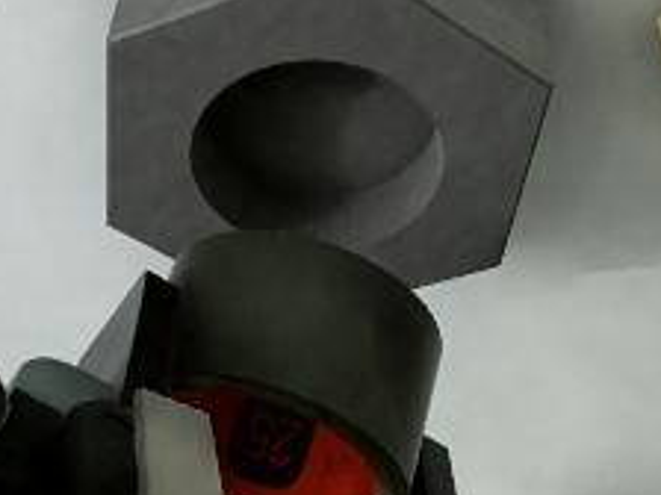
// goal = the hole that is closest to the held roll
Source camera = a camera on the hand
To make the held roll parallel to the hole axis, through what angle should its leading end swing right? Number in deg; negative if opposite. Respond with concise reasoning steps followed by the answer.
Leading end at (303,317)
20 mm back along its center line: (267,424)
If it were straight, that would be at (298,417)
The difference has a component of 30.0 px left
At about 6.62 px/mm, that's 30.0 / 6.62 = 4.5 mm
Its back end leans asin(4.5 / 20) = 13° that way, so its leading end points right
Answer: -13
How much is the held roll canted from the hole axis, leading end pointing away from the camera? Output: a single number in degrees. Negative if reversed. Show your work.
If it were straight, the held roll would be seen about 48° from end-on
It's seen about 58° from end-on
Its back end leans 58 - 48 = 10° farther from the camera, so its leading end points closer to the camera
Answer: -10
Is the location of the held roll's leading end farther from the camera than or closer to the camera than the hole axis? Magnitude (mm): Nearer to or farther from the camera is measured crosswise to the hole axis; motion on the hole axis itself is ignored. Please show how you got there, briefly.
Leading end at (303,317), hole at (315,161)
Gap along the axis ≈ 35.9 mm
Pushed straight in, it lands at (311,171)
Its miss has a component of 10.2 px farther from the camera
Scale that way ≈ 4.09 px/mm
Offset = 10.2 / 4.09 = 2.5 mm
Answer: farther, 2.5 mm
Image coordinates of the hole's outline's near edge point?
(321,59)
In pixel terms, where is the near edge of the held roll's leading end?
(302,231)
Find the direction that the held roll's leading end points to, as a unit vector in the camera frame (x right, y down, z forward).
[0.29, -0.72, 0.63]
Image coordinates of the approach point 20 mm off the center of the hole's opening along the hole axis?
(312,238)
